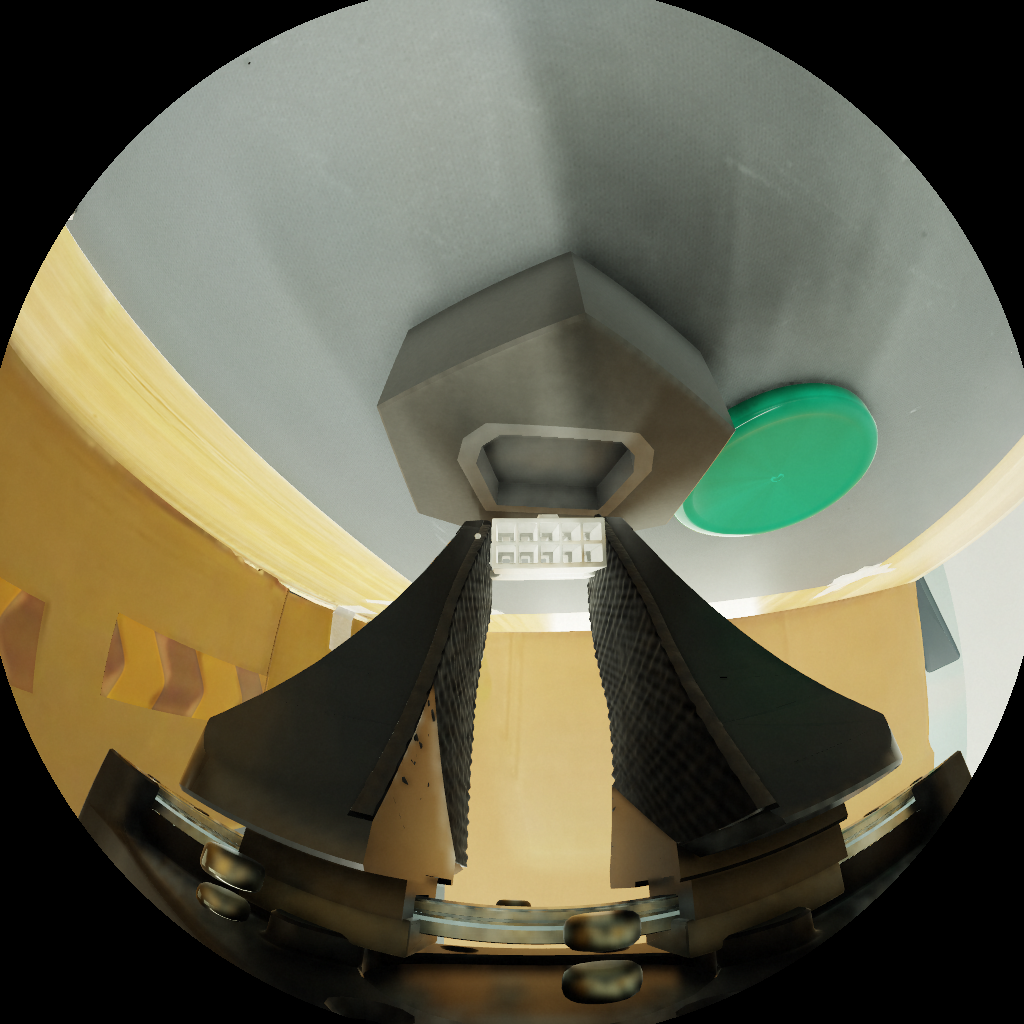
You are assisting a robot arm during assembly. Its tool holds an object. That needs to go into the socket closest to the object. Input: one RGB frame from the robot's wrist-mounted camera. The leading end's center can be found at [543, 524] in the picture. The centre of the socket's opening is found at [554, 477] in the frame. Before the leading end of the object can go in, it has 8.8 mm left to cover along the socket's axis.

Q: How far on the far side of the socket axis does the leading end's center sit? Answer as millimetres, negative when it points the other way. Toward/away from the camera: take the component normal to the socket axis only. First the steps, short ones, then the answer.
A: Leading end at [543, 524], socket at [554, 477]
Gap along the axis ≈ 8.8 mm
Pushed straight in, it lands at [543, 491]
Its miss has a component of 14.1 px to the far side
Scale that way ≈ 2.4 px/mm
Offset = 14.1 / 2.4 = 5.9 mm
Answer: +5.9
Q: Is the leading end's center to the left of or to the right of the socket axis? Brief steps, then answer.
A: Leading end at [543, 524], socket at [554, 477]
Gap along the axis ≈ 8.8 mm
Pushed straight in, it lands at [543, 491]
Its miss has a component of 11.6 px left
Scale that way ≈ 4.33 px/mm
Offset = 11.6 / 4.33 = 2.7 mm
Answer: left
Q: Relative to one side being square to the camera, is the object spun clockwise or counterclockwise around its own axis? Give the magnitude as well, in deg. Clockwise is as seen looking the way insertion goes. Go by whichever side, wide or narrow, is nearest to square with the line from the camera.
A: 6° clockwise
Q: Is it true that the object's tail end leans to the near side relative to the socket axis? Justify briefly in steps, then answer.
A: If it were straight, the object would be seen about 63° from end-on
It's seen about 78° from end-on
Its tail end leans 78 - 63 = 15° to the far side, so its leading end points to the near side
Answer: no
